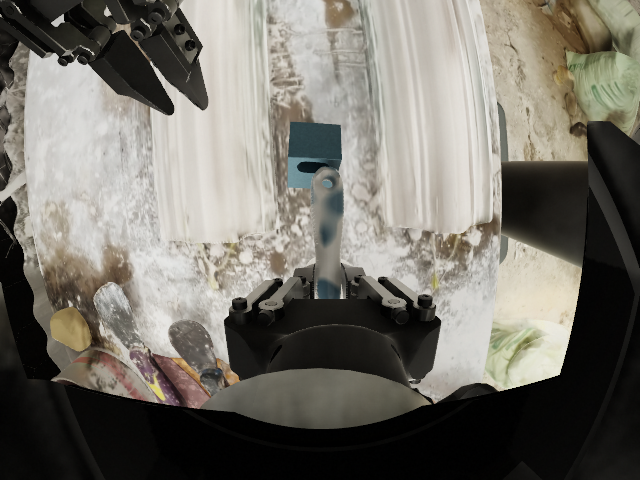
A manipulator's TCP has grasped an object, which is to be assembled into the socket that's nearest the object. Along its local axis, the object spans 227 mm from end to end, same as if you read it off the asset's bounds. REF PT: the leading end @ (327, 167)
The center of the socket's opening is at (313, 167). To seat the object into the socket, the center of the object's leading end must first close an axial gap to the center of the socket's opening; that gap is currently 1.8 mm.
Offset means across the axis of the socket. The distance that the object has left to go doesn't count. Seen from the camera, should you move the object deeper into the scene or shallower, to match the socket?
Deeper
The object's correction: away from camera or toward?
Away from the camera.
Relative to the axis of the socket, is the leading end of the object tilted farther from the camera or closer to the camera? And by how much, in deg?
Closer, 8°
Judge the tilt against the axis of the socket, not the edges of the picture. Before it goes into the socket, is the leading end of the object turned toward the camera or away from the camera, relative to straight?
toward
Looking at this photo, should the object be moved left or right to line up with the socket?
It should be moved left.
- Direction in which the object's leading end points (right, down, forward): [-0.02, -0.98, 0.20]
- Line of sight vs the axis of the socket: 58°
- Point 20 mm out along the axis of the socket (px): (312, 189)
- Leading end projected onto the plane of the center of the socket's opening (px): (327, 165)
